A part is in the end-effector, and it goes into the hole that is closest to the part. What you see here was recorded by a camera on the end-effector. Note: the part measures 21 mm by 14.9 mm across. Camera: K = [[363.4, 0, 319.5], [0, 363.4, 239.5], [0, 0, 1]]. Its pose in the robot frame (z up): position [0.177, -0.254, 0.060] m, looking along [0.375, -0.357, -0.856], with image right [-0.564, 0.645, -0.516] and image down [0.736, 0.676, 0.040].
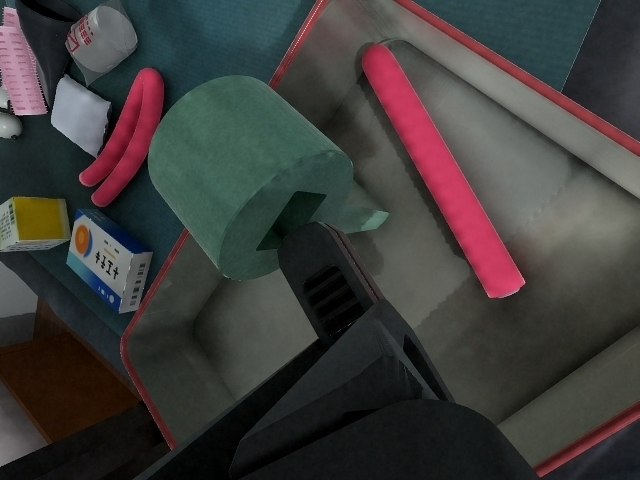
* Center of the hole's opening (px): (292, 222)
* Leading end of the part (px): (302, 232)
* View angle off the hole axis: 64.1 deg
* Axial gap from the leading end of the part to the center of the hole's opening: 5 mm
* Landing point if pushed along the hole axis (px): (292, 221)
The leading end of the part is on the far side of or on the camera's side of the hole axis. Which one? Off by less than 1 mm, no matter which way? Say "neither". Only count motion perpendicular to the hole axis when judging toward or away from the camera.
neither
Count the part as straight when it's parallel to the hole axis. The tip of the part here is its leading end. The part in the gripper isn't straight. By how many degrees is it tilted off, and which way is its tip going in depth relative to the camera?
5.3°, tip toward the camera
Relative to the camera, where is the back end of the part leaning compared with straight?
Away from the camera
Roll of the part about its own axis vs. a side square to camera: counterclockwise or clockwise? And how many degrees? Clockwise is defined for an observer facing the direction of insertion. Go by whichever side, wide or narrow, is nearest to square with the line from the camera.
Counterclockwise, 22.0 deg
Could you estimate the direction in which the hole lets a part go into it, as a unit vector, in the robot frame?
[0.00, -1.00, 0.00]
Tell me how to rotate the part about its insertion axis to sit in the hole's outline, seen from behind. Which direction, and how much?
Counterclockwise, 7.9 degrees
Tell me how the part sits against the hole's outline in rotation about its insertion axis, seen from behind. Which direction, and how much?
Clockwise, 7.9 degrees
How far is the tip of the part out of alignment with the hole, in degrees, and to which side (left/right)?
12.0 degrees, right
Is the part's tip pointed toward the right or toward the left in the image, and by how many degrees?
Toward the right, 12.0°
